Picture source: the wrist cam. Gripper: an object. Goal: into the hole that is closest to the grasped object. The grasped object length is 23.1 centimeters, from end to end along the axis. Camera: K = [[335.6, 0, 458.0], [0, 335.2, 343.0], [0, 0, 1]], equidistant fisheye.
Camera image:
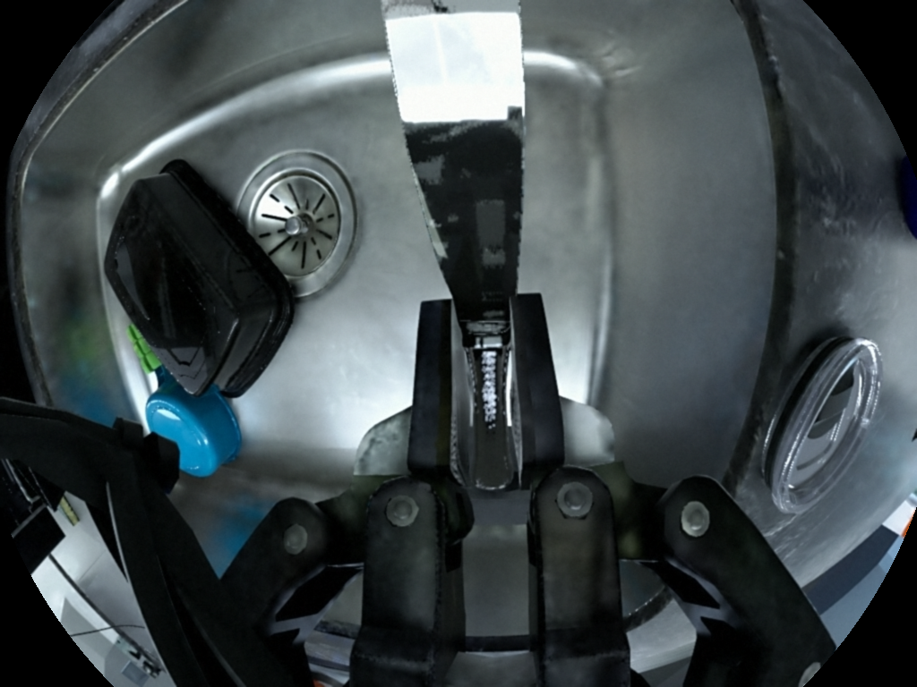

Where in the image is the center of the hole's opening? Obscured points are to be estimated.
(502,480)
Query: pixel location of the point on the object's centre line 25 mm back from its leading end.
(491,465)
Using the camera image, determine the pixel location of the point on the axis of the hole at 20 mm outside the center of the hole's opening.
(504,466)
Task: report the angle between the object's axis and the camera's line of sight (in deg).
18
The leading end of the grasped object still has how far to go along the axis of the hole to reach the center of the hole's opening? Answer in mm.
7 mm
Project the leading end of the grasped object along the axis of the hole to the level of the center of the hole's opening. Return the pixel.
(491,487)
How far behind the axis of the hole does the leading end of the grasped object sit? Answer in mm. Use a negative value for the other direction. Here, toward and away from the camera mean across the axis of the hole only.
-4
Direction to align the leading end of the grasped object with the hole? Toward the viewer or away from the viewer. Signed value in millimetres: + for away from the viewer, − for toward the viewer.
4
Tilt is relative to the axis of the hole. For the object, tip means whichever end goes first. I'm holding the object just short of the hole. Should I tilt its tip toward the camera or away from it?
Toward the camera.
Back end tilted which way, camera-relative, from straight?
Toward the camera.
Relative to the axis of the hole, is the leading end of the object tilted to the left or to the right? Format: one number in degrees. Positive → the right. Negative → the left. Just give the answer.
1
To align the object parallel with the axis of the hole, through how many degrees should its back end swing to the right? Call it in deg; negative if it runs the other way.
1
